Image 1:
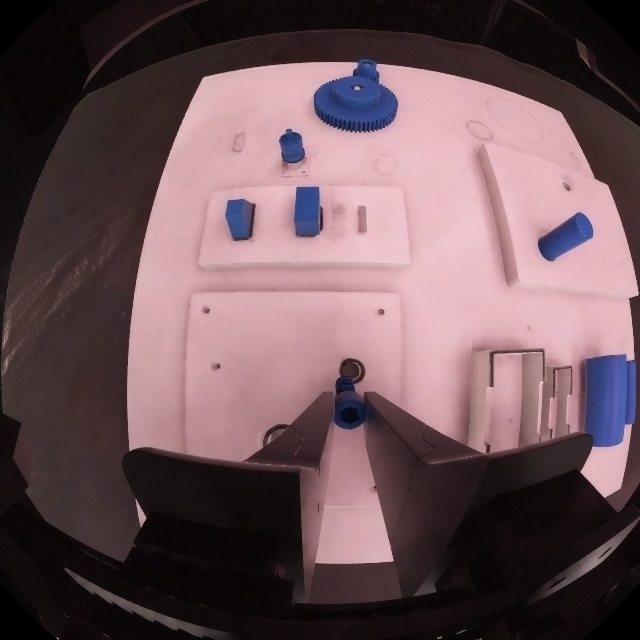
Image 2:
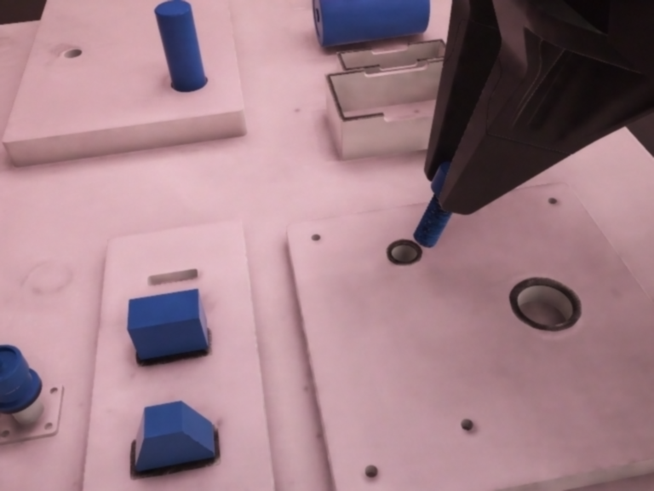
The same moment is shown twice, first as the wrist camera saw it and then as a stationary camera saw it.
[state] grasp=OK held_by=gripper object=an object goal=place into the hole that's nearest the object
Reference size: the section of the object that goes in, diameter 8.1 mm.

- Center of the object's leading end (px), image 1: x=344, y=383
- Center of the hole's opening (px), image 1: x=351, y=371
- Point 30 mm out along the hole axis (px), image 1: x=357, y=372
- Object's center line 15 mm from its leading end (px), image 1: x=346, y=398
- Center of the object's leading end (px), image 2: x=423, y=240
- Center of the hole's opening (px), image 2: x=404, y=252
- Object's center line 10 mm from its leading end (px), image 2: x=435, y=217
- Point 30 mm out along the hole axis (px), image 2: x=408, y=186
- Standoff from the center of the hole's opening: 8.6 mm
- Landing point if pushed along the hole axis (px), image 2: x=422, y=257
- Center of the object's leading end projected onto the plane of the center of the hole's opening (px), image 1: x=343, y=382

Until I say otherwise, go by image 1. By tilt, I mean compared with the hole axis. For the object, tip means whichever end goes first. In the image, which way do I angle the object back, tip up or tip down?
Tip down

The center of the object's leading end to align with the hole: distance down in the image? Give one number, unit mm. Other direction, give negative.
-5.3

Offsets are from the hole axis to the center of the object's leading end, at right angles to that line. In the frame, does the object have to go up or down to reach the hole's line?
It has to go up in the frame.

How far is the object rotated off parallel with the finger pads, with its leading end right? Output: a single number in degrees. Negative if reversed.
0

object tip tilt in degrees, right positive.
-2

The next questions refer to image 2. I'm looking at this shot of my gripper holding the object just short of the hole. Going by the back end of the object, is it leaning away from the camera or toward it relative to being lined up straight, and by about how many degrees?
Away from the camera, 9°

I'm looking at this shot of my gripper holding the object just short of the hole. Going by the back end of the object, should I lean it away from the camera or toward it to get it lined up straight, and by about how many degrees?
Toward the camera, 9°
